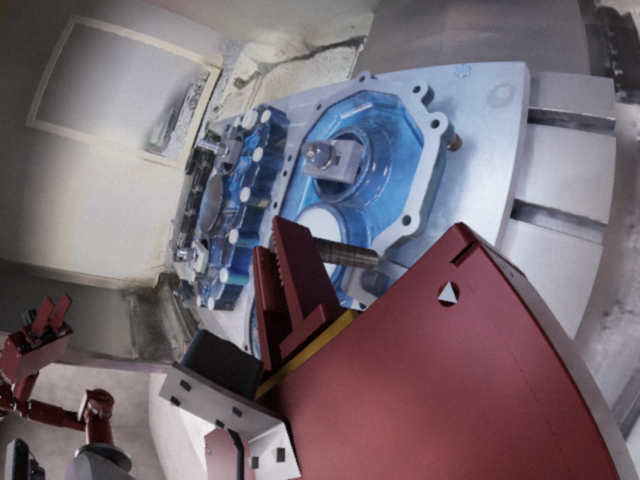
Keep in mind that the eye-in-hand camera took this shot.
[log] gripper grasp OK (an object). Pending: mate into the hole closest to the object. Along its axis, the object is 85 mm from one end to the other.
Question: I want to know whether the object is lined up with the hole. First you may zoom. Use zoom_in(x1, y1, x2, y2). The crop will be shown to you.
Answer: zoom_in(310, 180, 480, 350)
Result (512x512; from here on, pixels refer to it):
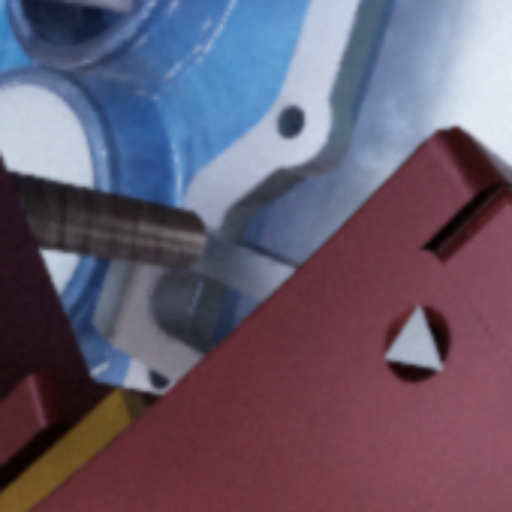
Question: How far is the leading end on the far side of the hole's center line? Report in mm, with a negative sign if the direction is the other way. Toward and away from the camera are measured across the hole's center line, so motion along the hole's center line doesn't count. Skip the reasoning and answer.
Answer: 6.2
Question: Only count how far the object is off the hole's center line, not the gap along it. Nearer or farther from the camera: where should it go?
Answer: nearer
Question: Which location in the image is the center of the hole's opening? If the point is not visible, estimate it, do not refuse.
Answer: [220, 323]
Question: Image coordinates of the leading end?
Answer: [182, 239]
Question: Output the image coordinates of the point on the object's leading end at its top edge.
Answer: [186, 209]
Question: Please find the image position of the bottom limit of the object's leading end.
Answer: [178, 269]
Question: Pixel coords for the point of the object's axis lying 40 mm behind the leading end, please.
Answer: [68, 218]
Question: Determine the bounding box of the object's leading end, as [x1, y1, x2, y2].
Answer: [159, 209, 206, 268]
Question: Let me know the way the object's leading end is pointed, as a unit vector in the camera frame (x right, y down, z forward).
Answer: [0.74, 0.16, 0.66]
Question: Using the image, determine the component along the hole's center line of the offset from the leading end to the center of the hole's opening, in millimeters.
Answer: 12.6 mm
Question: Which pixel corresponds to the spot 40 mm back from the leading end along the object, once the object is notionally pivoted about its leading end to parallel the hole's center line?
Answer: [67, 216]
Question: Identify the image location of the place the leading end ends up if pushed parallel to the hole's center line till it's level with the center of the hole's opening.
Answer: [212, 245]
